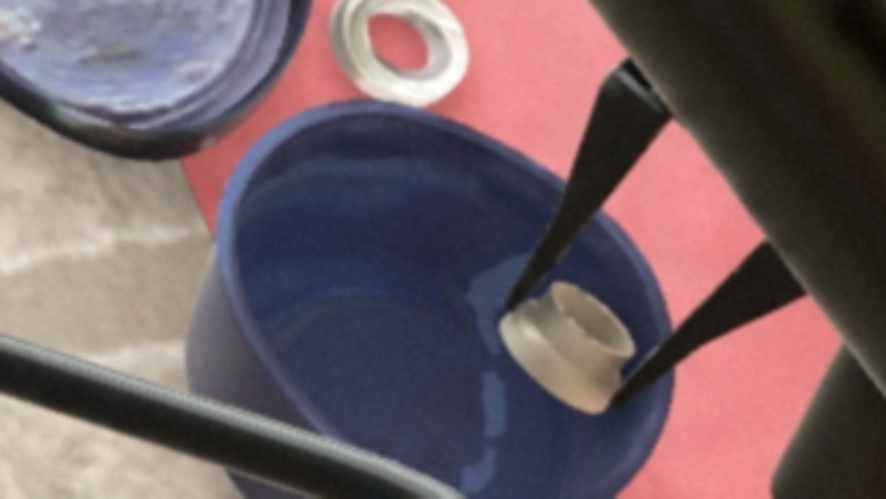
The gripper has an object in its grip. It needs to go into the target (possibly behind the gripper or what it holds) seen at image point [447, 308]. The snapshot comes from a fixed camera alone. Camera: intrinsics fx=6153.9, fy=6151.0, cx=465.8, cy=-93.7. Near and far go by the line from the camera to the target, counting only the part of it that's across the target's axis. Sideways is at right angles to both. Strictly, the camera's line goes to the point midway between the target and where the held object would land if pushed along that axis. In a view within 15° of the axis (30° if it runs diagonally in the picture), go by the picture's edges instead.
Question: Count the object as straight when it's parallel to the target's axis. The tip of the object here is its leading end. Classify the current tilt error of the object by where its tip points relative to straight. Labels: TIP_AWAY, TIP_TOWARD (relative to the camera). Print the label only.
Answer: TIP_TOWARD

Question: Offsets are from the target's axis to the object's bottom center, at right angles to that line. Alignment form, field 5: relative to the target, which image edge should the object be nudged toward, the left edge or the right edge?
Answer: Left edge

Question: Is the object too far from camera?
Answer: No
